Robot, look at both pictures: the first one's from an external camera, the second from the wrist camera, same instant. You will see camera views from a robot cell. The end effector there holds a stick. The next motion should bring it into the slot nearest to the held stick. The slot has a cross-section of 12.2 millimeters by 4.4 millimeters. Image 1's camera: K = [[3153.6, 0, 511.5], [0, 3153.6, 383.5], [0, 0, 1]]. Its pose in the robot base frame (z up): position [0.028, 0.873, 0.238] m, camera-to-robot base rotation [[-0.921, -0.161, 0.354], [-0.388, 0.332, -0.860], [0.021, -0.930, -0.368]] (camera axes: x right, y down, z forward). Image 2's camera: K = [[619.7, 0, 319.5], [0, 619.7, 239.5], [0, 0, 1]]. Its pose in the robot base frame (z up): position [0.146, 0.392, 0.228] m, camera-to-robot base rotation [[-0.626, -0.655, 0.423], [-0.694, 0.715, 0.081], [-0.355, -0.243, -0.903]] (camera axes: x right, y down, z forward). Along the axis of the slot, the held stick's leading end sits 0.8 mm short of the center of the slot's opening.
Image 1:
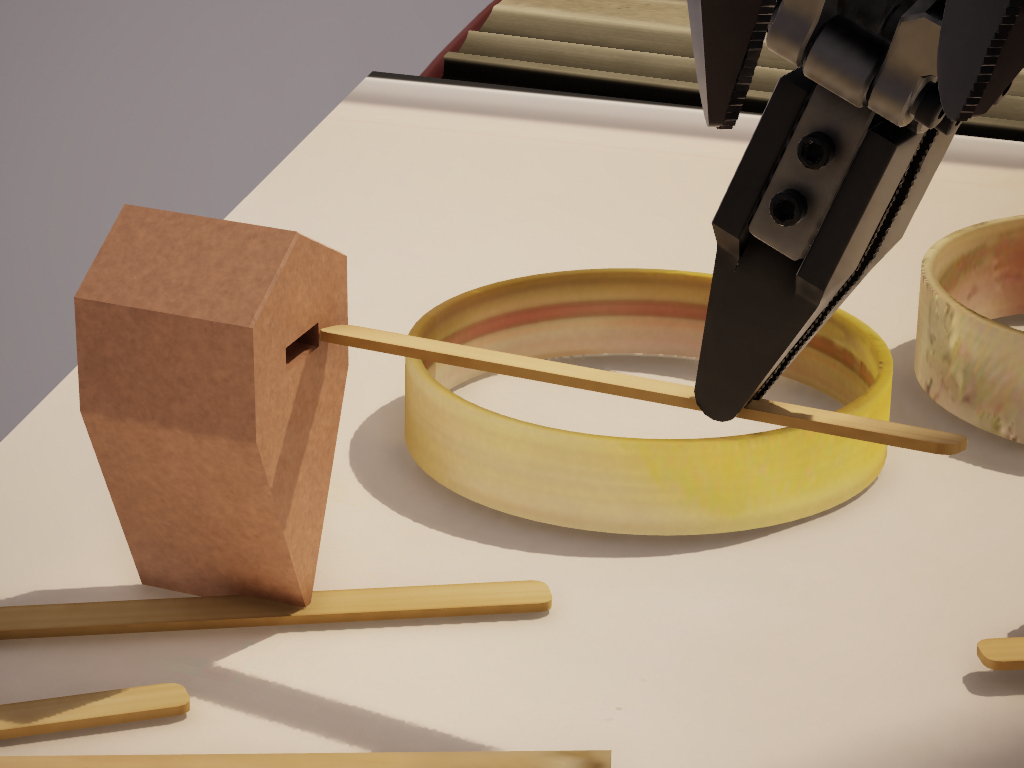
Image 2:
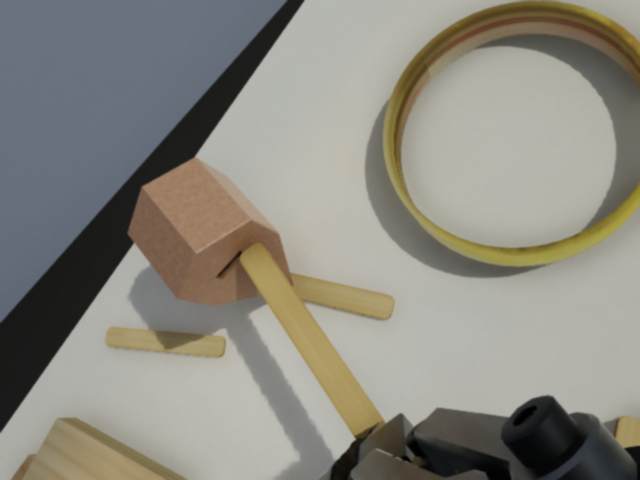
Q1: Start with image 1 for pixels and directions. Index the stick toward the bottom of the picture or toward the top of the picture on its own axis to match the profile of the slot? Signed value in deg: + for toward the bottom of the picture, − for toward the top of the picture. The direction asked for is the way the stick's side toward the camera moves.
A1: 13
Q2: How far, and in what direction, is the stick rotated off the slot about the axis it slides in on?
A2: 13 degrees clockwise
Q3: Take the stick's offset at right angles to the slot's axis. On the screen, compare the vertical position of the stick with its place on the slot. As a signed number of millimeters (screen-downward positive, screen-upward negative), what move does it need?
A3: +3 mm
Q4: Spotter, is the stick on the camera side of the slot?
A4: No
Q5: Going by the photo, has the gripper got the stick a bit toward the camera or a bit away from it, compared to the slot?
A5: A bit away from the camera, 8 mm.
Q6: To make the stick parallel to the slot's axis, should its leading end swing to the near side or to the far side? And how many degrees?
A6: near side, 6°
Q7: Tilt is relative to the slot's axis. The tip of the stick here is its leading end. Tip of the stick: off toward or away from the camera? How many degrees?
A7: Away, 6°
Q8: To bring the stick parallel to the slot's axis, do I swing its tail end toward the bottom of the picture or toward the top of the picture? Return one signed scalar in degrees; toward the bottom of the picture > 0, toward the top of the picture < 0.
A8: 0
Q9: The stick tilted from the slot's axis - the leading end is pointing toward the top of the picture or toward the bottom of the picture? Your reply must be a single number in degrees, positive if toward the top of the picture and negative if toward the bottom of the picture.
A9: 0
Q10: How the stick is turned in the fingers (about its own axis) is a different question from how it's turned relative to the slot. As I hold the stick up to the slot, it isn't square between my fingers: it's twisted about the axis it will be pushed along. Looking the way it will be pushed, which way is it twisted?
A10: Clockwise
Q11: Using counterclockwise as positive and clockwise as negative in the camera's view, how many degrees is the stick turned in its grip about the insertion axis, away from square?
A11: -9°
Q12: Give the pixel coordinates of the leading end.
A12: (328, 331)
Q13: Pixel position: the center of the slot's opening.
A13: (302, 347)
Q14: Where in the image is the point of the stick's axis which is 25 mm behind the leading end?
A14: (458, 355)
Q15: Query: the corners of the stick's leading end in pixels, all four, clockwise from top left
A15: (315, 330), (343, 323), (342, 333), (314, 339)
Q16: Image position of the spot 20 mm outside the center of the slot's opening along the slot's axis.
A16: (412, 366)
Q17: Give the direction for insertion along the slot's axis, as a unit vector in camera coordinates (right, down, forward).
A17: [-0.92, -0.16, 0.35]
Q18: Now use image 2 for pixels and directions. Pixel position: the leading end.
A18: (249, 249)
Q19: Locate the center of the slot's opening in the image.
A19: (230, 265)
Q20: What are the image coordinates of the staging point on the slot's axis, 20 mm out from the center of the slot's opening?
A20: (266, 307)
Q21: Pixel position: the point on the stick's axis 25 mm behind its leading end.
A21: (288, 307)
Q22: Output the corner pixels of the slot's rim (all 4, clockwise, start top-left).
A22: (239, 251), (246, 253), (222, 279), (215, 277)
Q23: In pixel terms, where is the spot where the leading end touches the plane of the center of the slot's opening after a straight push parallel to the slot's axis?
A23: (247, 247)
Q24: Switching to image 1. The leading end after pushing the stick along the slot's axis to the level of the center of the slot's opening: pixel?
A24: (324, 330)
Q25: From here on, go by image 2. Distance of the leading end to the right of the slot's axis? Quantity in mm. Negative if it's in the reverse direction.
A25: 8
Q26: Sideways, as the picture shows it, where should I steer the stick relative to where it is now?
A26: Further left
